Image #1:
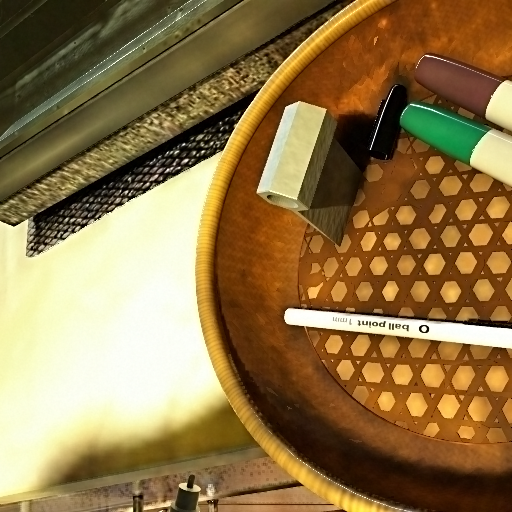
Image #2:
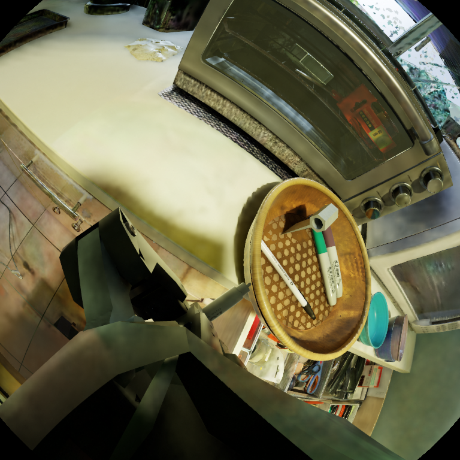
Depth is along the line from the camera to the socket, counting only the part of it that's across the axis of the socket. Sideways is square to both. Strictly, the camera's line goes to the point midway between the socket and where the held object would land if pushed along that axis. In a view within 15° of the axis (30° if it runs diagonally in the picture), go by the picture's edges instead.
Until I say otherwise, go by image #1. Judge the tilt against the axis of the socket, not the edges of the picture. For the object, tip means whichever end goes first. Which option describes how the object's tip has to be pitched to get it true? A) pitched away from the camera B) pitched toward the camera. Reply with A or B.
A

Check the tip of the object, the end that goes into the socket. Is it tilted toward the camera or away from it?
Toward the camera

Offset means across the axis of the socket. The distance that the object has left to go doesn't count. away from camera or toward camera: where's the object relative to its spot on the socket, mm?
toward camera, 4 mm

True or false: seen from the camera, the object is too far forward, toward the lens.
True

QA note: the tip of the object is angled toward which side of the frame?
Left

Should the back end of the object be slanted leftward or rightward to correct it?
It should be slanted leftward.
